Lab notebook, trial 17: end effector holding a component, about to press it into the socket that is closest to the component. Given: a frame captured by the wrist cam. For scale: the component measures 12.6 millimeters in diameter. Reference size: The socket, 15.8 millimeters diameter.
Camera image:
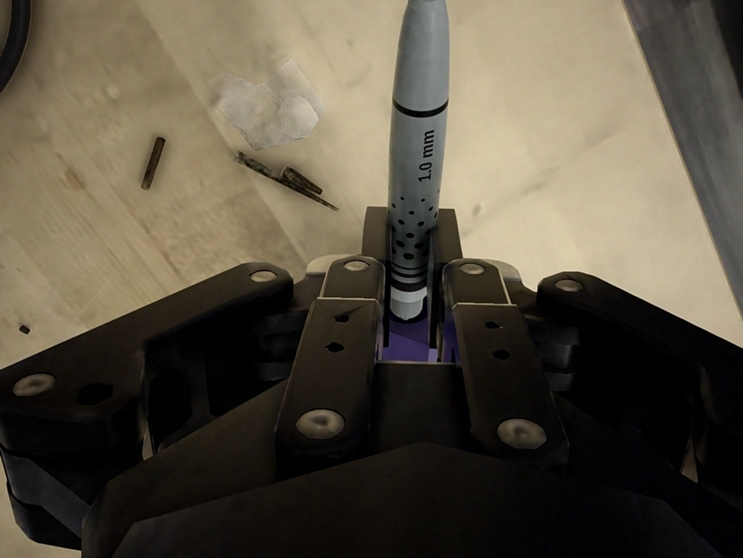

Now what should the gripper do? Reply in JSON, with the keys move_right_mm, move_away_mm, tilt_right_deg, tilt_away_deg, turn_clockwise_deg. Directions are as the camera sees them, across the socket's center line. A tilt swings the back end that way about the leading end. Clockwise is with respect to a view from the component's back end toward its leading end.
{"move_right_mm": -0.1, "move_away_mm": 7.7, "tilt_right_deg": 0, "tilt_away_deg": 11, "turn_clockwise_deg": 0}
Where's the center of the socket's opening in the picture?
(405, 305)
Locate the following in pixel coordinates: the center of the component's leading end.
(405, 318)
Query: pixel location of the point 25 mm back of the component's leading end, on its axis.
(408, 265)
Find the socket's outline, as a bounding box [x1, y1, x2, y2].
[380, 288, 431, 323]
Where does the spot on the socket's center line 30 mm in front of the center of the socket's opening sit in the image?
(410, 228)
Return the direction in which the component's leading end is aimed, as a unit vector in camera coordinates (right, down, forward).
[0.00, 0.61, 0.79]
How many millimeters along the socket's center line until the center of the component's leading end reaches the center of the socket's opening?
2.3 mm
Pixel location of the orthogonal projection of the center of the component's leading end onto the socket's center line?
(406, 300)
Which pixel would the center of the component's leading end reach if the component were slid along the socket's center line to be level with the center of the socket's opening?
(404, 323)
